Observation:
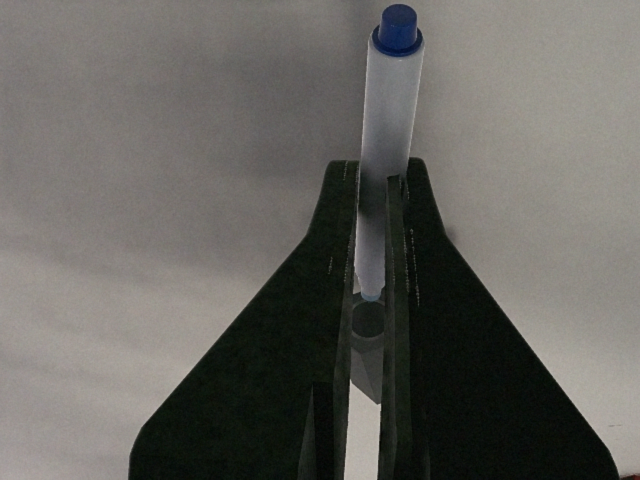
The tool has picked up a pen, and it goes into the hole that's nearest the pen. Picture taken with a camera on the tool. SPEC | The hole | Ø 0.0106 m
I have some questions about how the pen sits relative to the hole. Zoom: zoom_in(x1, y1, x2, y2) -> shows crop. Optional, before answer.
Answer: zoom_in(280, 230, 430, 380)
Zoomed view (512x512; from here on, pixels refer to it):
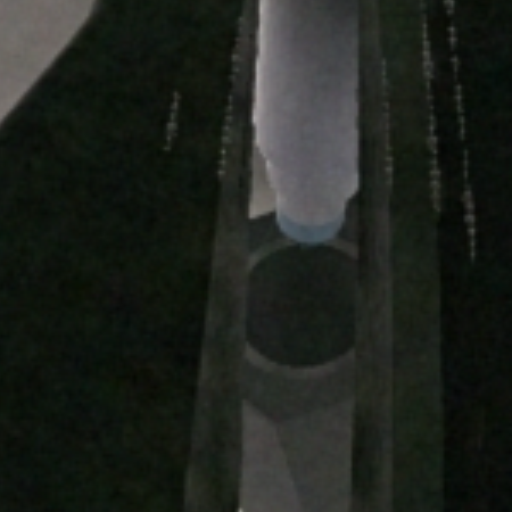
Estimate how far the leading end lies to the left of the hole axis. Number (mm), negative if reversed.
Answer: -1.4
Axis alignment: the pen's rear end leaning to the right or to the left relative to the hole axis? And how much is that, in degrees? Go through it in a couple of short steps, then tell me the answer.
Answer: Leading end at [307, 240]
30 mm back along its center line: [330, 18]
If it were straight, that would be at [247, 18]
The difference has a component of 79.7 px to the right
At about 15.33 px/mm, that's 79.7 / 15.33 = 5.2 mm
Its rear end leans asin(5.2 / 30) = 10° that way, so its leading end points to the left
Final answer: right, 10 degrees
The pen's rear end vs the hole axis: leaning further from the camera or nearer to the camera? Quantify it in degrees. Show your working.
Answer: Leading end at [307, 240]
30 mm back along its center line: [330, 18]
If it were straight, that would be at [247, 18]
The difference has a component of 17.4 px nearer to the camera
At about 12.53 px/mm, that's 17.4 / 12.53 = 1.4 mm
Its rear end leans asin(1.4 / 30) = 3° that way, so its leading end points further from the camera
Final answer: nearer, 3 degrees
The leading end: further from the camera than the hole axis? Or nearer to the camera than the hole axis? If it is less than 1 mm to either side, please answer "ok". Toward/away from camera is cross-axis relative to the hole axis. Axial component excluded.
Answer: further
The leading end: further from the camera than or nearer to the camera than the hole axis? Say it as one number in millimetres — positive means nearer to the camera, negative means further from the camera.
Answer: -3.3
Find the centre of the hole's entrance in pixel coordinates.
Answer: [305, 304]
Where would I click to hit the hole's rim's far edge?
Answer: [288, 245]
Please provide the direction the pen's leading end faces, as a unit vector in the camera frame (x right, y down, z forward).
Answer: [0.01, 0.55, 0.83]
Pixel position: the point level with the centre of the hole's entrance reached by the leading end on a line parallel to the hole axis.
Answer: [313, 262]
